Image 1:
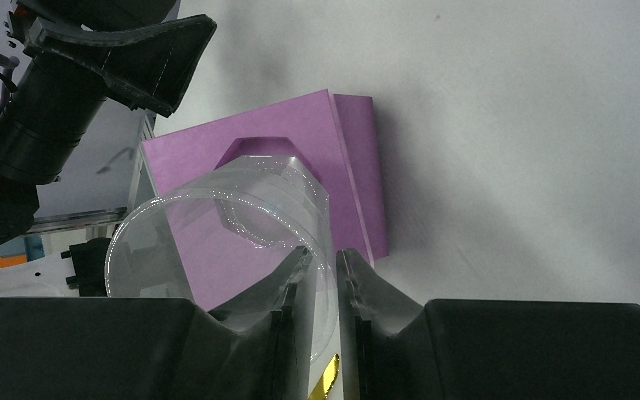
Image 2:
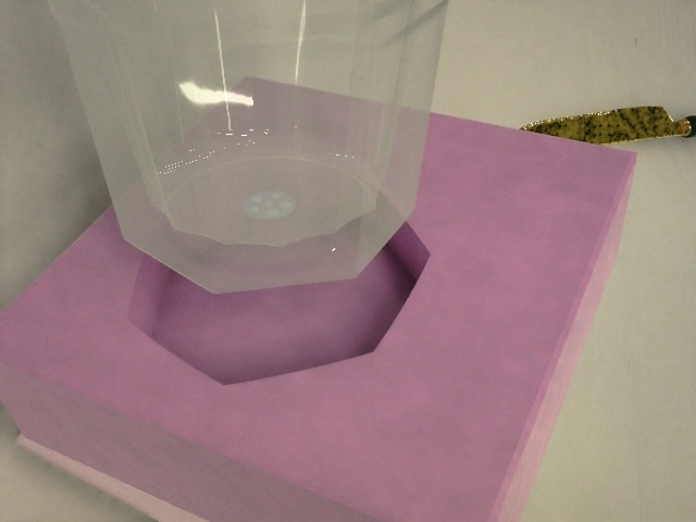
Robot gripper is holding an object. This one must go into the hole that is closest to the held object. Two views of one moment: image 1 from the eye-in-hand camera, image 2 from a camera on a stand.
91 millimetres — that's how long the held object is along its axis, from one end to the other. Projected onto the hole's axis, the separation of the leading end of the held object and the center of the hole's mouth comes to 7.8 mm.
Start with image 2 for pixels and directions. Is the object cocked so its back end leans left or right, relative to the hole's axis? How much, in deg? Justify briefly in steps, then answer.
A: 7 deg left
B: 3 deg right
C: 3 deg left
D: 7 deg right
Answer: Leading end at [269, 210]
30 mm back along its center line: [262, 88]
If it were straight, that would be at [246, 99]
The difference has a component of 17.3 px right
At about 4.82 px/mm, that's 17.3 / 4.82 = 3.6 mm
Its back end leans asin(3.6 / 30) = 7° that way, so its leading end points left
Answer: D
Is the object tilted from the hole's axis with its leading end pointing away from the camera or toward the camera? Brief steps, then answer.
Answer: Leading end at [269, 210]
30 mm back along its center line: [262, 88]
If it were straight, that would be at [246, 99]
The difference has a component of 9.5 px away from the camera
At about 2.56 px/mm, that's 9.5 / 2.56 = 3.7 mm
Its back end leans asin(3.7 / 30) = 7° that way, so its leading end points toward the camera
Answer: Toward
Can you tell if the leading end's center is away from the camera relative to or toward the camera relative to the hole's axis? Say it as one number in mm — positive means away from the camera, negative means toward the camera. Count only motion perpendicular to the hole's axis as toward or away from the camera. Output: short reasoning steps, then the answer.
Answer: Image 2: leading end at [269, 210], hole at [276, 262]
Image 1: leading end at [273, 205], hole at [264, 191]
Let g be the gap along the axis, d the offset away from image 2's camera, and s the offset to the right in image 2
s ≈ 0.9 mm
In image 2 it looks 12.3 mm out along the axis: 0.73 g + 0.69 d = 12.3
In image 1 it looks 9.4 mm across the axis (down is positive): 0.94 d + 0.33 s = 9.4
Solving: g = 7.7 mm, d = 9.7 mm
Answer: +9.7
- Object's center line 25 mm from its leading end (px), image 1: [262, 223]
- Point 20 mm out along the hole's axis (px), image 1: [254, 198]
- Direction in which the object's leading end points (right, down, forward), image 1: [0.10, -0.36, 0.93]
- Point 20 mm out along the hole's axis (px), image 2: [262, 195]
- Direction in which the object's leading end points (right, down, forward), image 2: [-0.01, 0.81, 0.58]
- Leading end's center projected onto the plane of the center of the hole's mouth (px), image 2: [274, 234]
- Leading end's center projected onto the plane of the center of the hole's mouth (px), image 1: [276, 202]
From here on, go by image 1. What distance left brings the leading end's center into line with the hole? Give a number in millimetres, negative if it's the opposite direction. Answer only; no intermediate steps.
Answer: +7.1
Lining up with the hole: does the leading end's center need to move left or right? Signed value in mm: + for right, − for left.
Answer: -7.1
